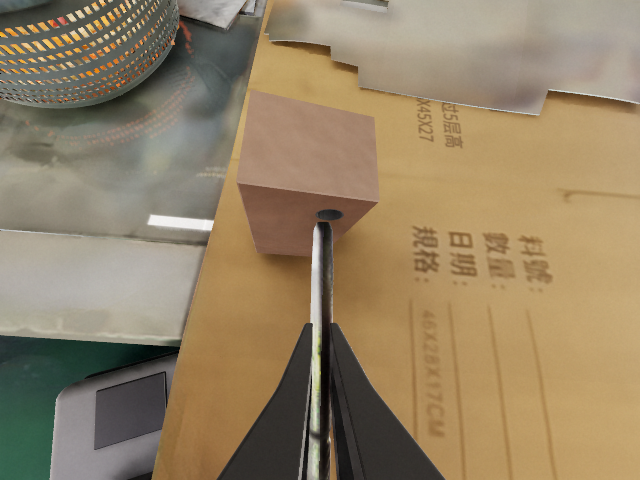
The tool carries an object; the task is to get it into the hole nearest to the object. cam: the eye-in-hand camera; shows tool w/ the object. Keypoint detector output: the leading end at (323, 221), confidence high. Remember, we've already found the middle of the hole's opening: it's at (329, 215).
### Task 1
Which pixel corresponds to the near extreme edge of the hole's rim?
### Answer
(329, 209)

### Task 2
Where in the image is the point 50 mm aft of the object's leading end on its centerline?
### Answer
(321, 340)

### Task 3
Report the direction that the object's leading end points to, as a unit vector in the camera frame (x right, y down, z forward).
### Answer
[0.02, -0.99, 0.10]

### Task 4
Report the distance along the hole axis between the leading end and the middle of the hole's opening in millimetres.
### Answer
1 mm

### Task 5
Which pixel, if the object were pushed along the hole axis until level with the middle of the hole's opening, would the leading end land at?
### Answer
(323, 219)

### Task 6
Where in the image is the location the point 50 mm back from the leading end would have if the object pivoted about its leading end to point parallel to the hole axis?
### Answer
(320, 347)

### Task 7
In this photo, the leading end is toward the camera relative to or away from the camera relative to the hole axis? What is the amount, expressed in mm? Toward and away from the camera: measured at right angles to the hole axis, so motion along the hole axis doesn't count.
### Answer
away, 4 mm

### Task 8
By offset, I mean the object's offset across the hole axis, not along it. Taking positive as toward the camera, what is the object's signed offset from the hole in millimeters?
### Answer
-4 mm

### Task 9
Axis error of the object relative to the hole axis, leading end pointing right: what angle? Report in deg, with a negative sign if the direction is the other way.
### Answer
0

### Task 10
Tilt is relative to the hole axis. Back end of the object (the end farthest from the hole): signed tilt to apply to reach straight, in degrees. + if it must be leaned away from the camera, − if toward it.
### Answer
-11°

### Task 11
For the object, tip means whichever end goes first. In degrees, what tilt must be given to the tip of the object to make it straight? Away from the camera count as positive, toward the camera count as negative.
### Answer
+11°

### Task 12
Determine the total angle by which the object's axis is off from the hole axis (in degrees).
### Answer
11°
